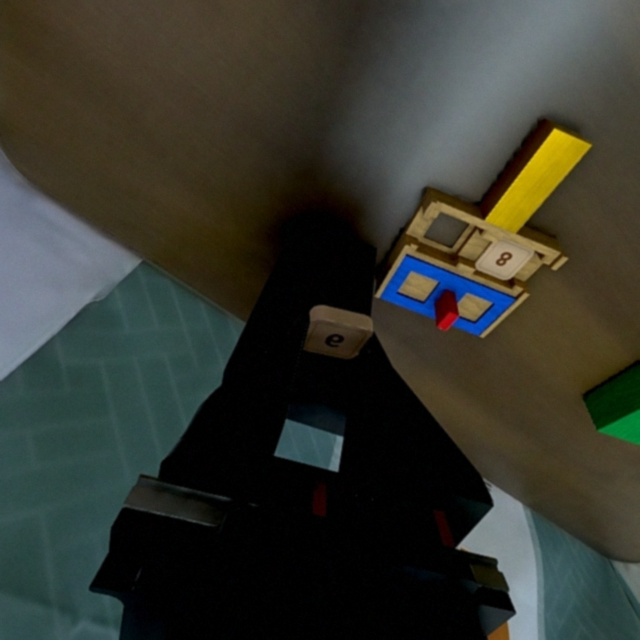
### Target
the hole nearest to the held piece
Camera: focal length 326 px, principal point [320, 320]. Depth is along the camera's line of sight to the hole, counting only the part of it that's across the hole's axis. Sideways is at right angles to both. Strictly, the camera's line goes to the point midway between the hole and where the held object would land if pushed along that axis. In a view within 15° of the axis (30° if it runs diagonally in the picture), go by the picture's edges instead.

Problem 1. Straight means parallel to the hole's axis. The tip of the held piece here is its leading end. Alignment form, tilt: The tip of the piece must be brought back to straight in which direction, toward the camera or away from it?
The tip must be brought back 7.7° toward the camera.
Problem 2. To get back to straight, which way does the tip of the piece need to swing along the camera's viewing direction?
Toward the camera
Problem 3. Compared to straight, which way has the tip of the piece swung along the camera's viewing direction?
Away from the camera
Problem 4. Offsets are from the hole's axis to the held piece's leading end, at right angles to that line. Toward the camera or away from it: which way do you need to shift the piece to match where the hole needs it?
Toward
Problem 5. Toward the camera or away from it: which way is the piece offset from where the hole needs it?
Away
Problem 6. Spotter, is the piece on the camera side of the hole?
No
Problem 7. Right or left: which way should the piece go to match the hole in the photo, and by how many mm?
Right, 1.9 mm
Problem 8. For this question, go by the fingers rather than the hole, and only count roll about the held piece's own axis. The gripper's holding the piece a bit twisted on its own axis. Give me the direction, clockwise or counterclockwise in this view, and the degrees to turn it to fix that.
Clockwise, 5.9°
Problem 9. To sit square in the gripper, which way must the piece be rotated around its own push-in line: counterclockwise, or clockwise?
It must be rotated clockwise, by 5.9 degrees.
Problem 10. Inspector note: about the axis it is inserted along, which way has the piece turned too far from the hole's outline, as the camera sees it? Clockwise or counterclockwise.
counterclockwise
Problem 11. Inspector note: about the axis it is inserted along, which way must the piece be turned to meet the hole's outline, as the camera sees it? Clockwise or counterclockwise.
clockwise
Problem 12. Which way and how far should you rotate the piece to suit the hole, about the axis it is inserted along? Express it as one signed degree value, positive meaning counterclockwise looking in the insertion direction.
-8.4°
